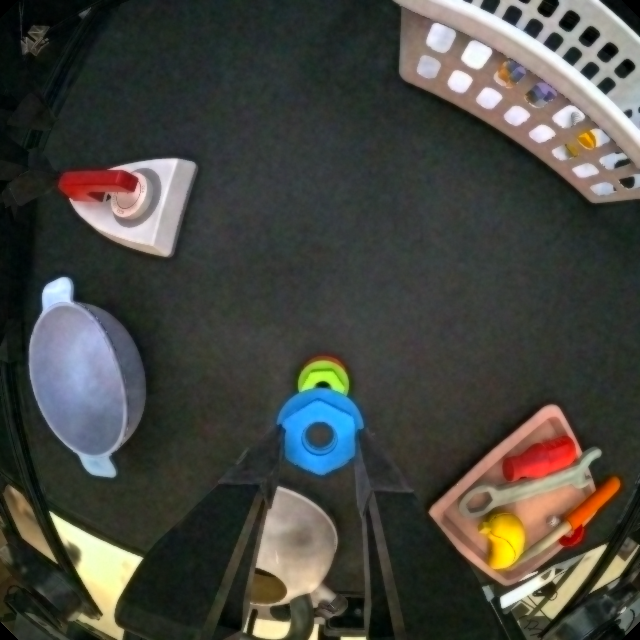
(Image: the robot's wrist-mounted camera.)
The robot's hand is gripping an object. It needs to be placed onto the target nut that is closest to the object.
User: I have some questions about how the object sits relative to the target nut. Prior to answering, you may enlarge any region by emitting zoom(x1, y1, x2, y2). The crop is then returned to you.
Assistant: zoom(200, 290, 420, 510)
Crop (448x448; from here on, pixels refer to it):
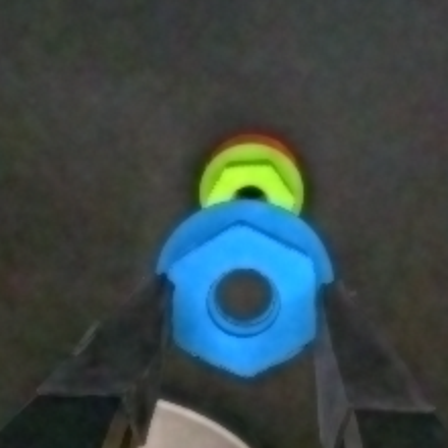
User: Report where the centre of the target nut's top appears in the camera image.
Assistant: (250, 205)
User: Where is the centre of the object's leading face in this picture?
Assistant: (244, 286)
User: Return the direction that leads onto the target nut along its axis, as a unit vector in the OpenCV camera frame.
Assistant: [0.04, -0.06, 1.00]
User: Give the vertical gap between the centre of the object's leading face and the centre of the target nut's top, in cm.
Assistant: 7.38 cm
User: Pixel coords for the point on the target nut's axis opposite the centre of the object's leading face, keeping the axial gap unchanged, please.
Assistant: (238, 313)
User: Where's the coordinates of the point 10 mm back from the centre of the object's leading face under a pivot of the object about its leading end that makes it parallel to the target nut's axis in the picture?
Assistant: (241, 308)
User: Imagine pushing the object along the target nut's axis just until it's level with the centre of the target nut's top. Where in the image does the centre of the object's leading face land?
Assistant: (253, 186)
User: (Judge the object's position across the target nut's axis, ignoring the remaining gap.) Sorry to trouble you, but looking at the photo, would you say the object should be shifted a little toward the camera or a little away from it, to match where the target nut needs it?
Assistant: away
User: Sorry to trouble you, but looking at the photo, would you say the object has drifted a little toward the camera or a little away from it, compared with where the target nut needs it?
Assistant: toward
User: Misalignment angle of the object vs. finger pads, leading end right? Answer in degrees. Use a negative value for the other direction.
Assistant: 0
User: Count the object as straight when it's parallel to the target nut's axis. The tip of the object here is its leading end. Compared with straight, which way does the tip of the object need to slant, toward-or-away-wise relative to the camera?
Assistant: Toward the camera
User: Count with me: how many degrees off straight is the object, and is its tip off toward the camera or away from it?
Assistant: 11 degrees, away from the camera.
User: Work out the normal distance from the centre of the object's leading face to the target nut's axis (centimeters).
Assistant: 0.60 cm
